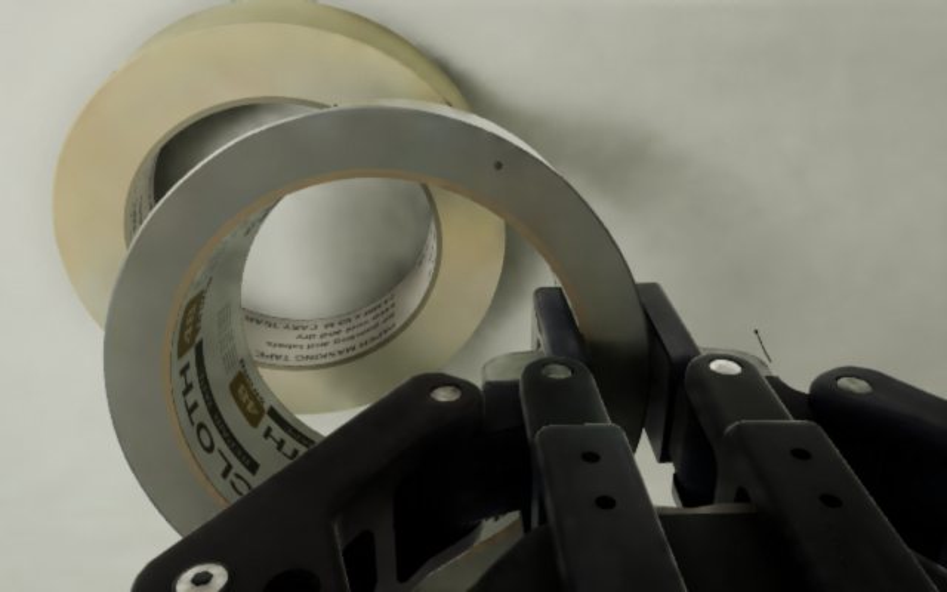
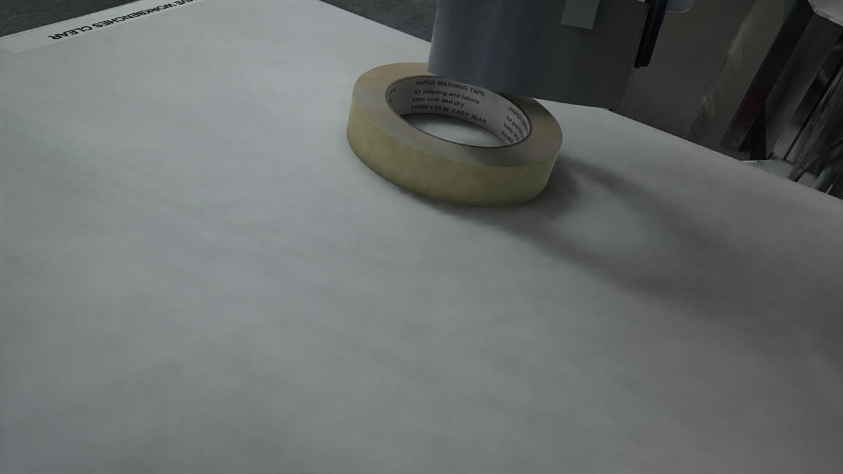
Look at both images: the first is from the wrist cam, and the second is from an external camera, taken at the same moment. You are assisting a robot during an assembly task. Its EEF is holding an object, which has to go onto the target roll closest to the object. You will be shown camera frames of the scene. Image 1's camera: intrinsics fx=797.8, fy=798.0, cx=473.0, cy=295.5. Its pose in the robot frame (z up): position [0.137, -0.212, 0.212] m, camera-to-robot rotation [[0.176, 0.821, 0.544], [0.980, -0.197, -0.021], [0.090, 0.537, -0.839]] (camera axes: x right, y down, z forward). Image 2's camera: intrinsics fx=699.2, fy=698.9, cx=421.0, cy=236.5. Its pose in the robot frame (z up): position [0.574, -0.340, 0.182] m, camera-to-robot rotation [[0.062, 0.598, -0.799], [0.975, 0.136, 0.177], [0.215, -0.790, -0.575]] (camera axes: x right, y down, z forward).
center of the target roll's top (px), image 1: [287, 248]
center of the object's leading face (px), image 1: [398, 311]
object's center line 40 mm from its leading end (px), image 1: [383, 368]
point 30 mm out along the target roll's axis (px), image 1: [273, 311]
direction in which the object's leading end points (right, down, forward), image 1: [-0.02, -0.26, 0.96]
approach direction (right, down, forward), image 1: [-0.09, -0.54, 0.84]
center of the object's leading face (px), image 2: [523, 87]
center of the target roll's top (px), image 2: [459, 108]
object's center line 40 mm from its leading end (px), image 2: [541, 6]
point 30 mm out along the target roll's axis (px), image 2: [473, 56]
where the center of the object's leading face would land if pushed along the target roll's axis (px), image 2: [510, 127]
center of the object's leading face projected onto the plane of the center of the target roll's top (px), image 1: [397, 263]
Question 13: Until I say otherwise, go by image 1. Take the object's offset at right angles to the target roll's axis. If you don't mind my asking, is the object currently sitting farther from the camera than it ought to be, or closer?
farther
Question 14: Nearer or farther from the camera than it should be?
farther
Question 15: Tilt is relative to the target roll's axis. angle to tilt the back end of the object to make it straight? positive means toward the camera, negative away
-17°
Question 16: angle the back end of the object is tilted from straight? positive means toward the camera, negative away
+17°
